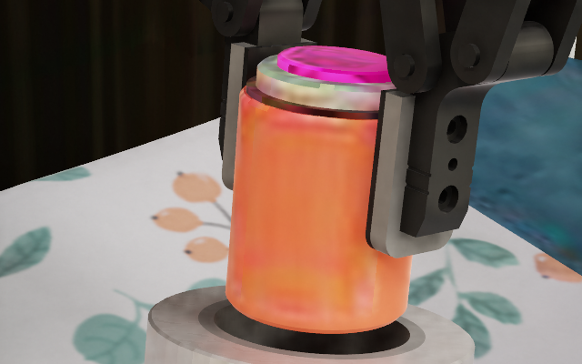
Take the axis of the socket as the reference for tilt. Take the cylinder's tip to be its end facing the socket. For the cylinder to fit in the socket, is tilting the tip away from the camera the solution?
No
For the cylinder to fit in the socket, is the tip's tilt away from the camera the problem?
Yes
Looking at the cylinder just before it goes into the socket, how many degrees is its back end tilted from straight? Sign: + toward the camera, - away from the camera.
+5.6°
